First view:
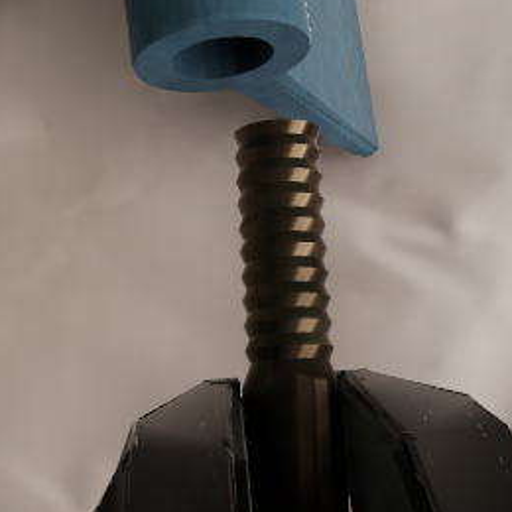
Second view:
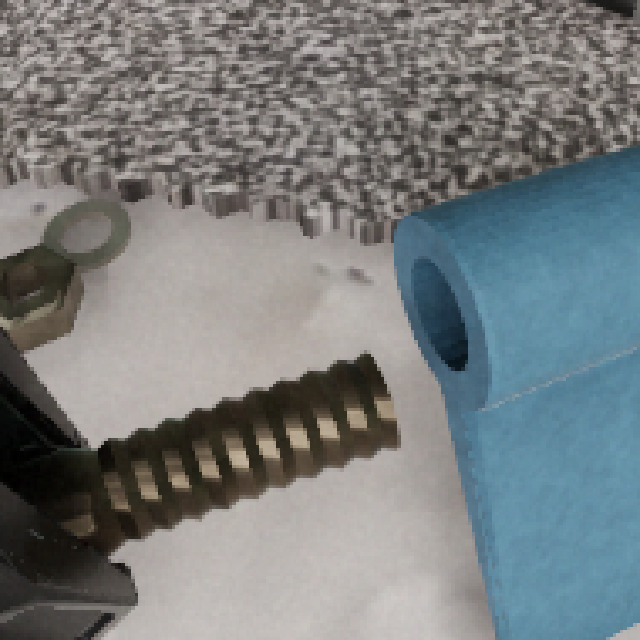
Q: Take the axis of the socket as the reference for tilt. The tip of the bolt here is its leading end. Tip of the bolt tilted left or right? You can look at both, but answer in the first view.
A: Right
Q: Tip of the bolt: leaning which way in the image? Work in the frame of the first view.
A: Right
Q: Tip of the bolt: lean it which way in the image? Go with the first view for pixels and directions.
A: Left
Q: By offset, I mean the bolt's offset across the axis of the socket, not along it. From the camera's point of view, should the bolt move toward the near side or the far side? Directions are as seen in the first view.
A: Toward the near side.
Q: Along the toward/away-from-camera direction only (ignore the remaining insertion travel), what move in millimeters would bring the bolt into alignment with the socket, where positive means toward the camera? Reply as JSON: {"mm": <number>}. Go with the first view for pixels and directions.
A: {"mm": 2.5}
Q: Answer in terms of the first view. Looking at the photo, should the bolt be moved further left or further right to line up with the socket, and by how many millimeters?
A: Further left, 4.2 mm
